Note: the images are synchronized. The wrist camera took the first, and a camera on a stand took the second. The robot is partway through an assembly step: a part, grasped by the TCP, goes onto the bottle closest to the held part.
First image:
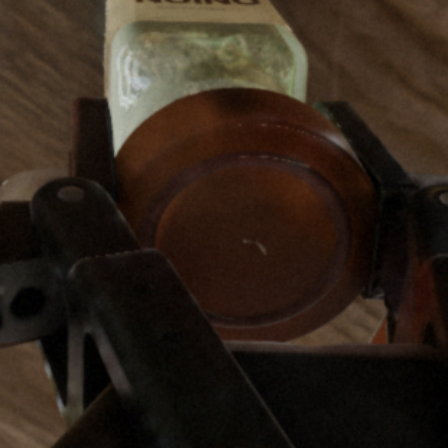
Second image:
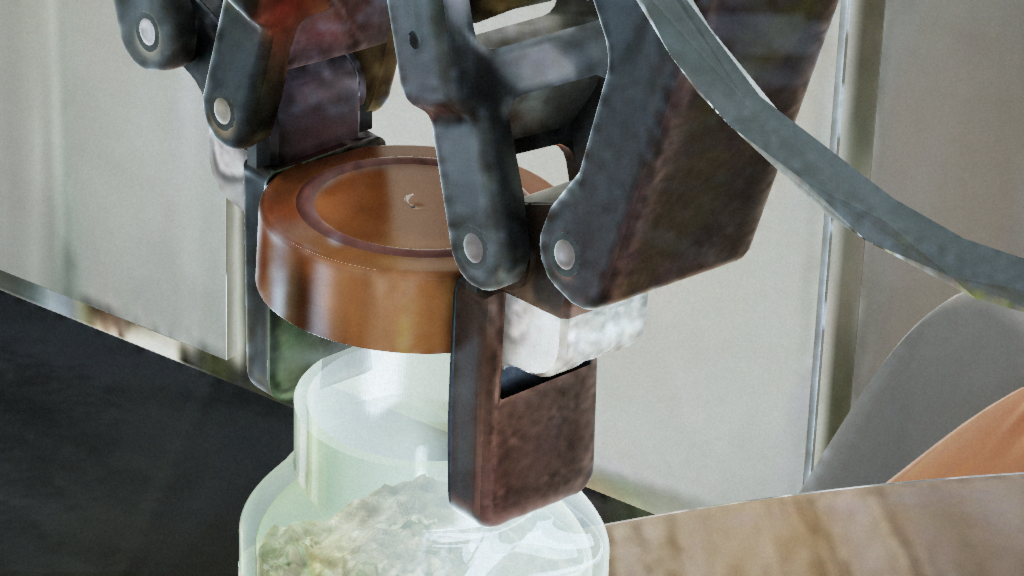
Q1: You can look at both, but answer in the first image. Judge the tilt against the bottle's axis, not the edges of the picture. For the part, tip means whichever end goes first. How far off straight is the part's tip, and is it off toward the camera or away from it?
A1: 4.0°, toward the camera

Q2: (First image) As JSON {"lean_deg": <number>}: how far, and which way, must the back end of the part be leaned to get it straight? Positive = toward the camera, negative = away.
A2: {"lean_deg": 4.0}

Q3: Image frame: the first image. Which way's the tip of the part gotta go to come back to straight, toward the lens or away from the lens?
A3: Away

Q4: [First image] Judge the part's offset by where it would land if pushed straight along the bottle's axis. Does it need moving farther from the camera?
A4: Yes.
